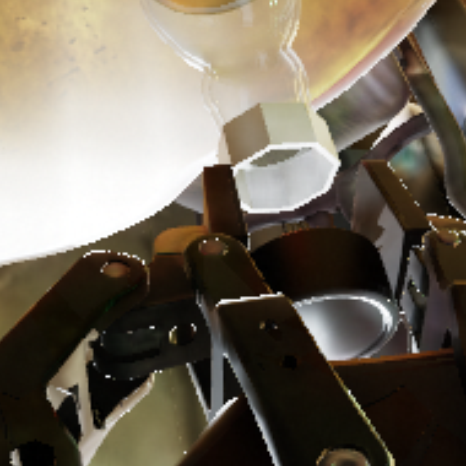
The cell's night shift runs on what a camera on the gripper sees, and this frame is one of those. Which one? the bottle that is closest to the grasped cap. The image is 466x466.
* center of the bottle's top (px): [282, 179]
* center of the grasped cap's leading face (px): [307, 275]
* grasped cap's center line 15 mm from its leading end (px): [318, 330]
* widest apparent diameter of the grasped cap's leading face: 152 px
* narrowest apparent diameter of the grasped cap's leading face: 88 px
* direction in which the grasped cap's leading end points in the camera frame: [-0.08, -0.67, 0.74]
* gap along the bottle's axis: 28.2 mm
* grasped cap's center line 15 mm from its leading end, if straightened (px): [322, 334]
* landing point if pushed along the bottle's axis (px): [280, 178]
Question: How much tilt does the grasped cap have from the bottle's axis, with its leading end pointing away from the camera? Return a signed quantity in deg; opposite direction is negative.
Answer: 9
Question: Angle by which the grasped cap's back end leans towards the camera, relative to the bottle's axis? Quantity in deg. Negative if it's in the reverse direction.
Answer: 9
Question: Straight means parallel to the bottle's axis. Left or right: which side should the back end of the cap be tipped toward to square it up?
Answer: Right
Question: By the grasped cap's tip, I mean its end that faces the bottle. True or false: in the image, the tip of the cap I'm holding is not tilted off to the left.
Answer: True
